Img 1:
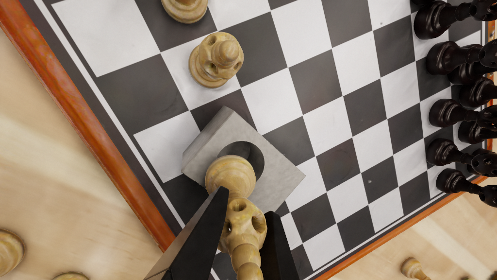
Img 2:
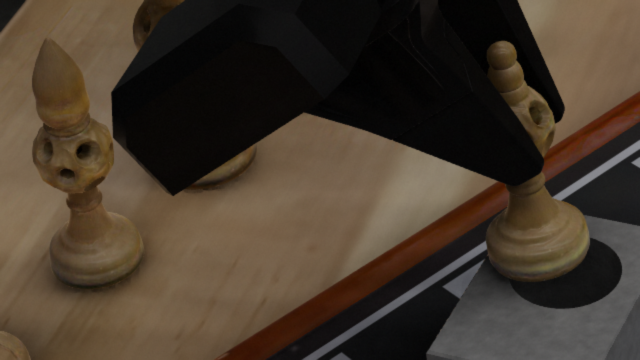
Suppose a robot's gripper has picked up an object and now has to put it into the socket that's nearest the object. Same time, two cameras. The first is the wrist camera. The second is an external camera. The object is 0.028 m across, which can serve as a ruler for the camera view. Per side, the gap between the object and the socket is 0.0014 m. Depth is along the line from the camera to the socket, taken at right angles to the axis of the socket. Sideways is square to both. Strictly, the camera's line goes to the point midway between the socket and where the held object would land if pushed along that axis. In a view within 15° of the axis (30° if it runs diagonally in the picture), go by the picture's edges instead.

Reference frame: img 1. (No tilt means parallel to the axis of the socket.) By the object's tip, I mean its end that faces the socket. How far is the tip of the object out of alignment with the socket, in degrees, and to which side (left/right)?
8 degrees, right
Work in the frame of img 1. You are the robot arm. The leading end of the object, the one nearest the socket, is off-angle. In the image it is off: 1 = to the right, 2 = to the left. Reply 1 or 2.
1
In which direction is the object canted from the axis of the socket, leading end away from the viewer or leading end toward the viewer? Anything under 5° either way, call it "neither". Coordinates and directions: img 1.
neither
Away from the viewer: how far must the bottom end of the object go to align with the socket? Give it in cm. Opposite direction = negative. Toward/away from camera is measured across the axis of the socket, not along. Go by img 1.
-0.10
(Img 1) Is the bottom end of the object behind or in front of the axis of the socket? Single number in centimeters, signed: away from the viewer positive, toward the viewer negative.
0.10
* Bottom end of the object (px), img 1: [230, 175]
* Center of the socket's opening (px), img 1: [240, 166]
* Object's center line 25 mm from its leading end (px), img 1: [233, 200]
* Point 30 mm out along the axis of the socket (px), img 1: [255, 189]
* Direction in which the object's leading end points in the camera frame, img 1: [-0.15, -0.31, 0.94]
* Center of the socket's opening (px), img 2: [565, 271]
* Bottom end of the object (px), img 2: [540, 253]
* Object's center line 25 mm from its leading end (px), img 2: [525, 178]
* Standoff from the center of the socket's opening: 0.26 cm
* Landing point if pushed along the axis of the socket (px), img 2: [541, 261]
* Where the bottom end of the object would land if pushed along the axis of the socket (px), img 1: [229, 174]
